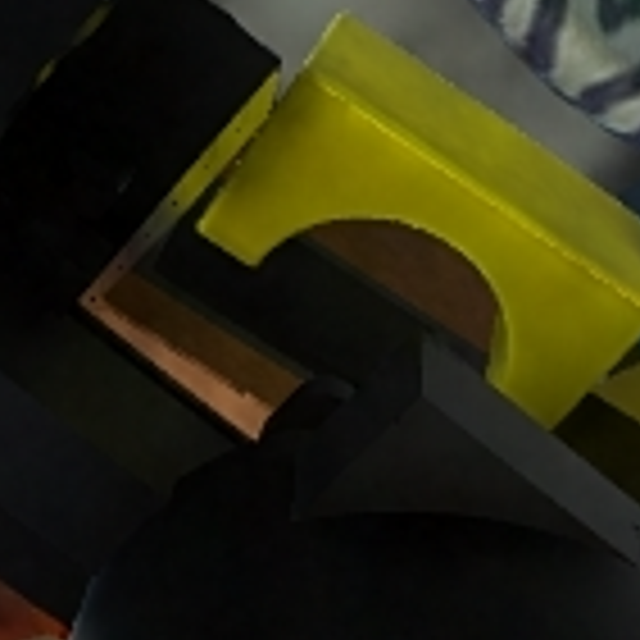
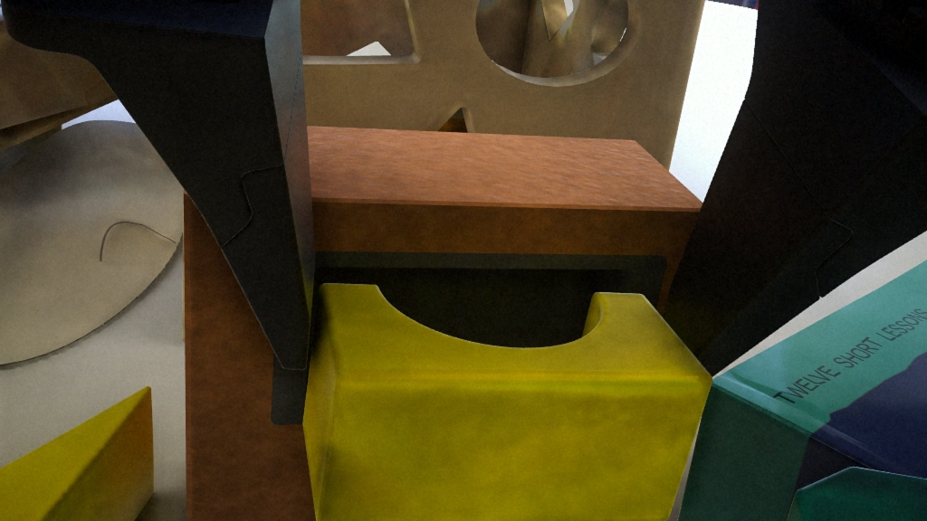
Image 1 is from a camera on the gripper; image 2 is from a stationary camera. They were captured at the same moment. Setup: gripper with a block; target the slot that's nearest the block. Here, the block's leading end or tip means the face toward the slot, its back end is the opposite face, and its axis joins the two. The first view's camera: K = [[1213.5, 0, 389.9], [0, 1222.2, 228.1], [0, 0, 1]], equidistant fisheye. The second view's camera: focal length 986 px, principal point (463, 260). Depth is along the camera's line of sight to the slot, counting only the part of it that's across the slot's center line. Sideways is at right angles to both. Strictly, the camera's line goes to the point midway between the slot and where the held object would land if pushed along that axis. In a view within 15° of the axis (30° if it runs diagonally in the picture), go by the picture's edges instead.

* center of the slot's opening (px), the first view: (340, 325)
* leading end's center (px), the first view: (382, 296)
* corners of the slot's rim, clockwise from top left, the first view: (201, 175), (496, 370), (490, 484), (151, 269)
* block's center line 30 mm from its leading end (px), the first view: (496, 155)
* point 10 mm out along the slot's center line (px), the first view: (376, 283)
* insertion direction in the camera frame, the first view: [-0.57, 0.69, 0.44]
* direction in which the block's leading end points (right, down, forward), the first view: [-0.55, 0.70, 0.45]
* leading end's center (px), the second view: (474, 356)
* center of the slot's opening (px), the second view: (470, 339)
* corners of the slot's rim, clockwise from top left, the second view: (312, 266), (634, 269), (607, 404), (304, 410)
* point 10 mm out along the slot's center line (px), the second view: (481, 367)
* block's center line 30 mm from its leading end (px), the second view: (520, 454)
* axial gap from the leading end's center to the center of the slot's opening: 10.0 mm
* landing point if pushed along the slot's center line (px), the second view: (463, 329)
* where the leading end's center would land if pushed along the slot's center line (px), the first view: (347, 338)
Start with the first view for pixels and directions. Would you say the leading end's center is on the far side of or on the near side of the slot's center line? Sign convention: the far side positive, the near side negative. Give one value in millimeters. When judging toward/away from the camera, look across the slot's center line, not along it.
-1.8
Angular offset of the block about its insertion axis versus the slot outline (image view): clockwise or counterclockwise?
clockwise
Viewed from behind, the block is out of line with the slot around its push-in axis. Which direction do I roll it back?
Counterclockwise
